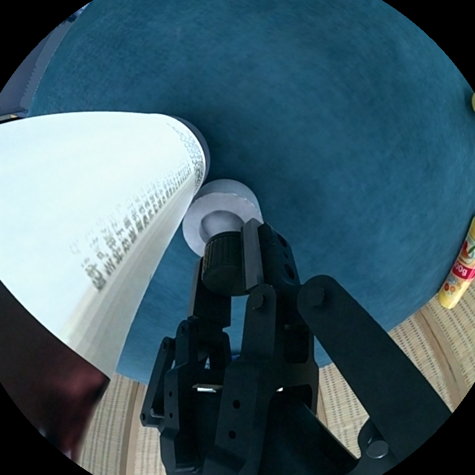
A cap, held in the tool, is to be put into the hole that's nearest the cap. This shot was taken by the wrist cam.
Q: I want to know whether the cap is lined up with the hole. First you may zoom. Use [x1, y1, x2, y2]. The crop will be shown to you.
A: [160, 170, 290, 300]
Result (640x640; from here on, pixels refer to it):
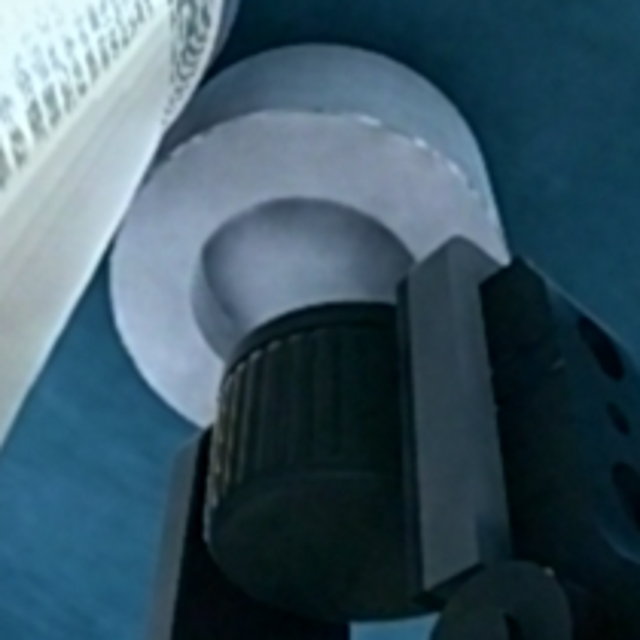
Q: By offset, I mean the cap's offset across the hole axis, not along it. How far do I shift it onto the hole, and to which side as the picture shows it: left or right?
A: 7.1 mm to the left
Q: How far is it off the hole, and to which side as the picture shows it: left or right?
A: 7.1 mm to the right
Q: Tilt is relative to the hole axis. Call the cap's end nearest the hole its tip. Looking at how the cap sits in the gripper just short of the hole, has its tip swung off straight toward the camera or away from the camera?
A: Its tip has swung 12° toward the camera.
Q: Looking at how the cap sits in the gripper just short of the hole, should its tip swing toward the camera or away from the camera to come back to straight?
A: Its tip should swing 12° away from the camera.
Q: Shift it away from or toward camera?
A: Away
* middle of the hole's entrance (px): (308, 303)
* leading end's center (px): (361, 401)
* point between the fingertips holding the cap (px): (371, 431)
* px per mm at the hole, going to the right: 7.4
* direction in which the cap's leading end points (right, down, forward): [-0.02, -0.70, 0.71]
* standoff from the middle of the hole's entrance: 28.2 mm
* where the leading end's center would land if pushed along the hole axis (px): (363, 273)
